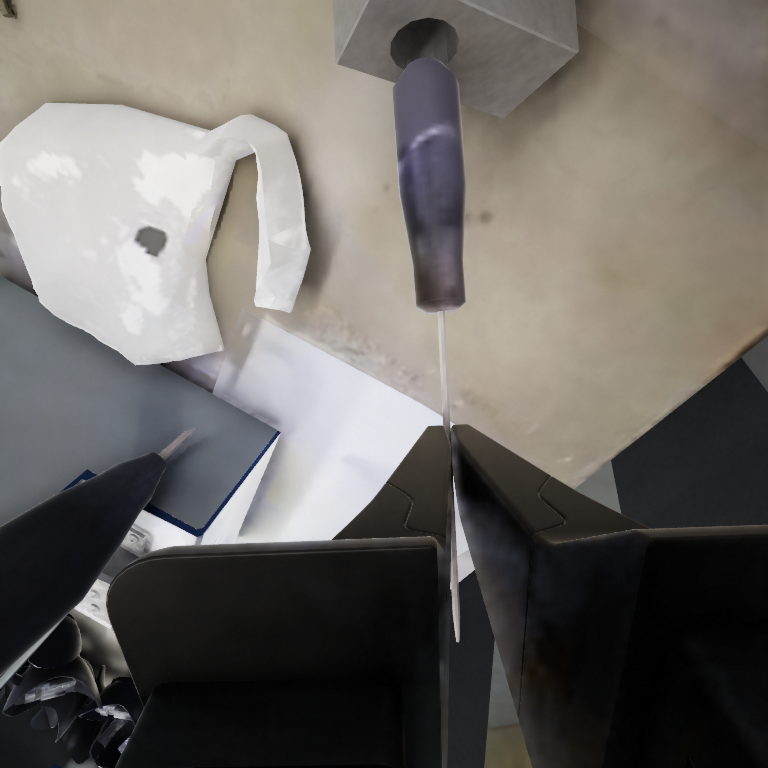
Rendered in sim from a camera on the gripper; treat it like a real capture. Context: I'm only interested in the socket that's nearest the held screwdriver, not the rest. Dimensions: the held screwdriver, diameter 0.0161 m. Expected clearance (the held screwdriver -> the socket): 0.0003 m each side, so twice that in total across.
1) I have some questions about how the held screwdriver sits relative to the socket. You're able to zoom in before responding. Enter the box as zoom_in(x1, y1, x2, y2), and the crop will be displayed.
zoom_in(270, 0, 610, 340)
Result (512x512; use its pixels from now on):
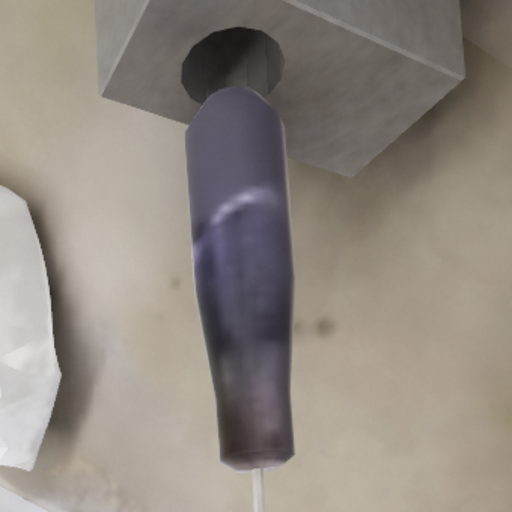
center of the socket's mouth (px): [232, 71]
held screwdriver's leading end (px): [231, 107]
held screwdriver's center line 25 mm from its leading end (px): [242, 264]
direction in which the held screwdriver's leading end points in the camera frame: [-0.07, -1.00, 0.01]
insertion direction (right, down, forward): [-0.05, -1.00, 0.07]
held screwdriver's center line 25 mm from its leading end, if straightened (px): [239, 260]
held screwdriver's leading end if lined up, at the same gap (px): [234, 108]
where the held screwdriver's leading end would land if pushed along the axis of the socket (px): [229, 70]
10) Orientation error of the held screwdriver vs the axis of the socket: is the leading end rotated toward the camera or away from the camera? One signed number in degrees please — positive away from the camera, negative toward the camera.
-3
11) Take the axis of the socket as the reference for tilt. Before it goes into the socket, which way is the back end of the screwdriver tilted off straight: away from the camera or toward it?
The back end is tilted 3° away from the camera.
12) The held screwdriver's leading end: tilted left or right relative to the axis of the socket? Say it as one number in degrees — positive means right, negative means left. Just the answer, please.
-1
